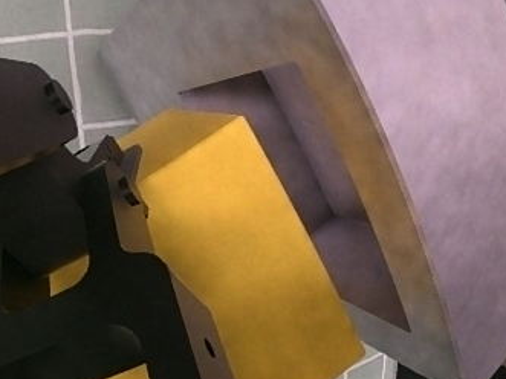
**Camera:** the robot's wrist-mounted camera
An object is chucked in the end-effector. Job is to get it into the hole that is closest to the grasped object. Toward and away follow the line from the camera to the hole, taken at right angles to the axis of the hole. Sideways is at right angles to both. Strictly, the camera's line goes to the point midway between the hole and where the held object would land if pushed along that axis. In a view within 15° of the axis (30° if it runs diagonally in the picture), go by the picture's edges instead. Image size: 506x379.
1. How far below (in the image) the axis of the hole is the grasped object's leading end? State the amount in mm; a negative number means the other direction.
0.6
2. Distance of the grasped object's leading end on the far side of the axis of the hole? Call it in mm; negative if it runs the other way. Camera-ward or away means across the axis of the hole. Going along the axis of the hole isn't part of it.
6.6
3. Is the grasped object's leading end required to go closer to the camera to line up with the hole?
yes
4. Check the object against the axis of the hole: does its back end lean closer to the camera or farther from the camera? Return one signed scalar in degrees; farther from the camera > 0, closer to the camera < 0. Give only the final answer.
6
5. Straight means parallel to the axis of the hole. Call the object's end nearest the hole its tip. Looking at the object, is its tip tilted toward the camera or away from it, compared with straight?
toward
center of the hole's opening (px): (281, 196)
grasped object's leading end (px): (258, 216)
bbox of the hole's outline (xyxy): [177, 60, 415, 335]
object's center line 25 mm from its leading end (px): (184, 266)
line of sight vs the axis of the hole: 69 degrees
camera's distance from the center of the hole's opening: 12.7 cm
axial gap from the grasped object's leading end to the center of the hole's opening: 6.6 mm
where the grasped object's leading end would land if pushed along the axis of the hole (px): (276, 203)
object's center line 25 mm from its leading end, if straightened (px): (185, 268)
